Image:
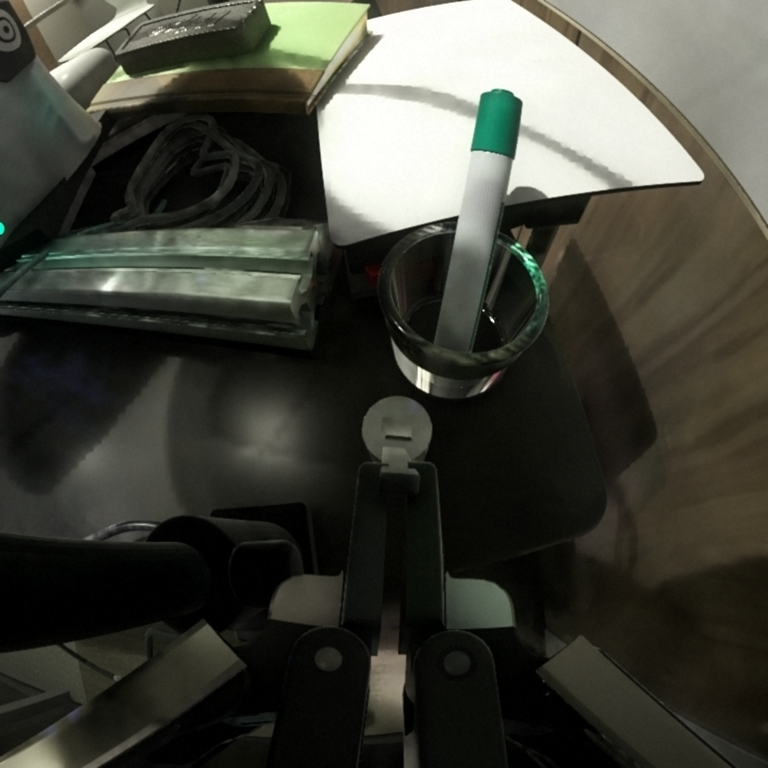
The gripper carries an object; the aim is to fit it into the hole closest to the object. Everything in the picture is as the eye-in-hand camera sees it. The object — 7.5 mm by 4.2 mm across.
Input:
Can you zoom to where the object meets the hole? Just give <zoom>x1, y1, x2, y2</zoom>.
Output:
<zoom>360, 400, 480, 520</zoom>
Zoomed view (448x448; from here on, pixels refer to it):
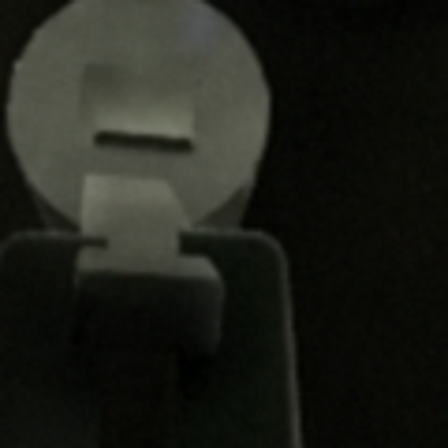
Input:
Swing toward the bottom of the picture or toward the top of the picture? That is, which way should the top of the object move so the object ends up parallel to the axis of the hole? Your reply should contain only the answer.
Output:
up
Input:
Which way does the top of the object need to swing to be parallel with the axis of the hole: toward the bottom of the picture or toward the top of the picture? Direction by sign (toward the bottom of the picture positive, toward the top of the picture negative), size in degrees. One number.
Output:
-16
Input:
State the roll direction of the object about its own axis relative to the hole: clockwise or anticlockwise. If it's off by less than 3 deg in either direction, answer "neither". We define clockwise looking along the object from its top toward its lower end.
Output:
neither
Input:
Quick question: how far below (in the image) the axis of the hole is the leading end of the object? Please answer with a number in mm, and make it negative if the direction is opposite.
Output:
9.4
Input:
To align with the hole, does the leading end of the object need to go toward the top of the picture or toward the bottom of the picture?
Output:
up
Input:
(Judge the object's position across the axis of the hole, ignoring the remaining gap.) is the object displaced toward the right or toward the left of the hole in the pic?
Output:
toward the left
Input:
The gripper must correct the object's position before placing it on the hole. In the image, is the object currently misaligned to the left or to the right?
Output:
To the left
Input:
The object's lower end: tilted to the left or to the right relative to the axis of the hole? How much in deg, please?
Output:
left, 2 deg
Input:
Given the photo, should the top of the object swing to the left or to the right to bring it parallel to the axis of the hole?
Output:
left
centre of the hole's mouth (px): [137, 108]
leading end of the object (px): [125, 199]
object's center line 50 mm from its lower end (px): [142, 290]
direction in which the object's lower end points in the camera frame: [0.00, 0.08, 1.00]
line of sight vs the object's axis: 6 deg
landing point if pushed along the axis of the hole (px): [125, 207]
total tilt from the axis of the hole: 17 deg
